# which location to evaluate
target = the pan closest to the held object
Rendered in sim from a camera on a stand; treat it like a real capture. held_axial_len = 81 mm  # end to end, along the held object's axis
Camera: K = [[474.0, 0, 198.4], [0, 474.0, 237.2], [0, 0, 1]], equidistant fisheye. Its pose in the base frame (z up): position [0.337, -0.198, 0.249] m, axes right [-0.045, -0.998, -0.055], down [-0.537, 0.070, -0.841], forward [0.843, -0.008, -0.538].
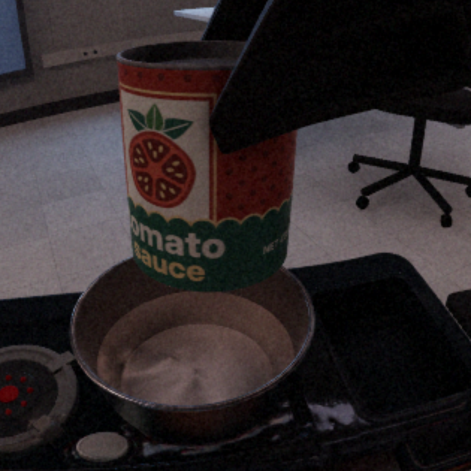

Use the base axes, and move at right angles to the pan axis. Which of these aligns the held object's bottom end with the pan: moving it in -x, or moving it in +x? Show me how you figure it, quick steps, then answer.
Move right ≈ -10.6 mm, along [0.00, -1.00, 0.00]
Move away from the camera ≈ 5.4 mm, along [1.00, 0.00, 0.00]
x: -10.6 × 0.0 + 5.4 × 1.0 = 5.4 mm
Answer: +x
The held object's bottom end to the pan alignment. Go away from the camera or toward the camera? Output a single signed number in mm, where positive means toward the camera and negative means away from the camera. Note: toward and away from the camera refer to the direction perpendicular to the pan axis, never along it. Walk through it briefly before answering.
Leading end at (209, 247), pan at (190, 311)
Gap along the axis ≈ 39.7 mm
Pushed straight in, it lands at (213, 317)
Its miss has a component of 7.6 px toward the camera
Scale that way ≈ 1.39 px/mm
Offset = 7.6 / 1.39 = 5.5 mm
Answer: -5.5
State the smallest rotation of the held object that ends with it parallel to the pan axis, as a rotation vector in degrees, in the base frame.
[-3, -2, 0]
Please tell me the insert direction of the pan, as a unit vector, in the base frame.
[0.00, 0.00, -1.00]
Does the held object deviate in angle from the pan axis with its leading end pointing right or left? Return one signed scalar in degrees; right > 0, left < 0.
-3
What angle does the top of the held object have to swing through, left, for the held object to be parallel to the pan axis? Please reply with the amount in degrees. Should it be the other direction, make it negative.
3
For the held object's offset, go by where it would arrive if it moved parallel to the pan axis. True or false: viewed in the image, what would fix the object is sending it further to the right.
False
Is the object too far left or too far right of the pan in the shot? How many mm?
Right, 10.6 mm
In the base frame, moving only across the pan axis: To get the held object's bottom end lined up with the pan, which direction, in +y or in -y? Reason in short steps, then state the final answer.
Move right ≈ -10.6 mm, along [0.00, -1.00, 0.00]
Move away from the camera ≈ 5.4 mm, along [1.00, 0.00, 0.00]
y: -10.6 × -1.0 + 5.4 × 0.0 = 10.6 mm
Answer: +y
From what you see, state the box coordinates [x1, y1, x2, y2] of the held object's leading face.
[132, 212, 286, 293]
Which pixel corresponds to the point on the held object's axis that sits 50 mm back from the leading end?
(209, 133)
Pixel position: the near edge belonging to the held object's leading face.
(215, 293)
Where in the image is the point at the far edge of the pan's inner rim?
(187, 246)
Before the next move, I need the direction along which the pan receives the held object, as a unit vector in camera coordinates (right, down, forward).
[0.05, 0.84, 0.54]
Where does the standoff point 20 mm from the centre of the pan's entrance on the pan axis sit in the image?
(187, 278)
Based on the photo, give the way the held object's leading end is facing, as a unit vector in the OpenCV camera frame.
[0.01, 0.86, 0.51]
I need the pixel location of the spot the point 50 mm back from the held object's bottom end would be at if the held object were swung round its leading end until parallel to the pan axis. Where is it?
(203, 135)
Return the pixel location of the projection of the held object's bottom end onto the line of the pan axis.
(184, 242)
